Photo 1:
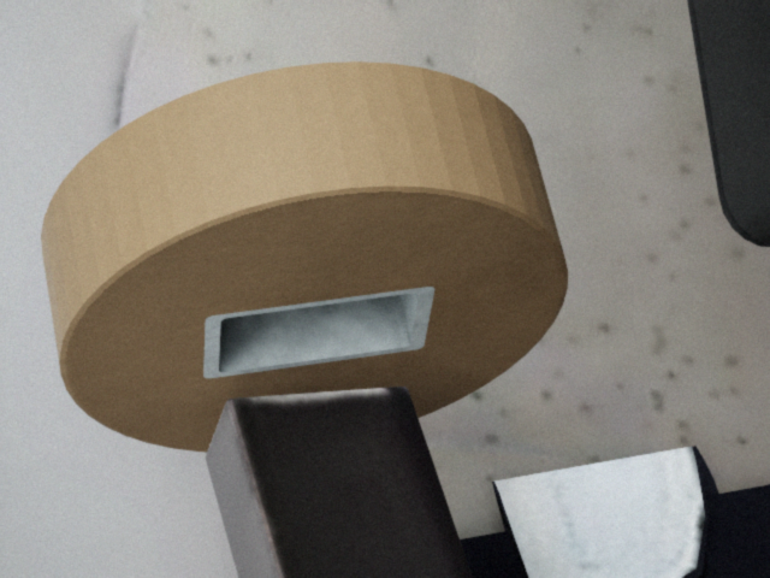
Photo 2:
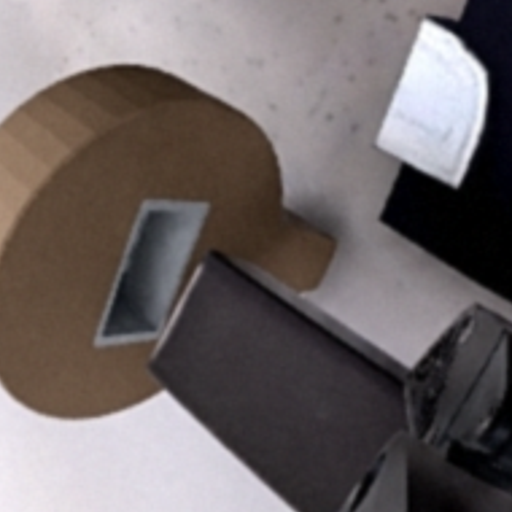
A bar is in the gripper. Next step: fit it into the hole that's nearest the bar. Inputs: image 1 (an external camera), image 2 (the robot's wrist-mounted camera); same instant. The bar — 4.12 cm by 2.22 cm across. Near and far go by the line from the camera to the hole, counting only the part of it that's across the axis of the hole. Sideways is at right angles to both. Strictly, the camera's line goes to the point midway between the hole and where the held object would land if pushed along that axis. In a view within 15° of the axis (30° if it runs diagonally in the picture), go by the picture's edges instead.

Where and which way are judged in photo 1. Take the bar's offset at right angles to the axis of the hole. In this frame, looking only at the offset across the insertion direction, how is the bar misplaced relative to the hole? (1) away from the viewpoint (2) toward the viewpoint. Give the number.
1
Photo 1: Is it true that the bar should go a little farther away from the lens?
No
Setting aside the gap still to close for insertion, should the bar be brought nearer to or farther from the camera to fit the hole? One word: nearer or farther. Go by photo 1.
nearer
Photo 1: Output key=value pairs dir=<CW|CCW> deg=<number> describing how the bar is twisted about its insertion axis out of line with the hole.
dir=CW deg=13
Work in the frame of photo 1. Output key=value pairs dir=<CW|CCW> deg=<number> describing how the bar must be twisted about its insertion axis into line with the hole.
dir=CCW deg=13
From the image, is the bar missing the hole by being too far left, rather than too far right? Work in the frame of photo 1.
Yes
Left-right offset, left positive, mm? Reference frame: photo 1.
6.4 mm
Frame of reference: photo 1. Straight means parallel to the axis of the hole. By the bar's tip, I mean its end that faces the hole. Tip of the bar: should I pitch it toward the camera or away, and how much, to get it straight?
Toward, 5°
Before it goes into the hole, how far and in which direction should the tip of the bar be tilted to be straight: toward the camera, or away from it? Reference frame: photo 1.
5° toward the camera
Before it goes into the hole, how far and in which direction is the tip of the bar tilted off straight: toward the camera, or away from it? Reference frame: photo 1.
5° away from the camera
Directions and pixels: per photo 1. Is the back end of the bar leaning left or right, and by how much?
Right, 5°
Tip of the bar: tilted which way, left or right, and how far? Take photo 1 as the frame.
5° to the left
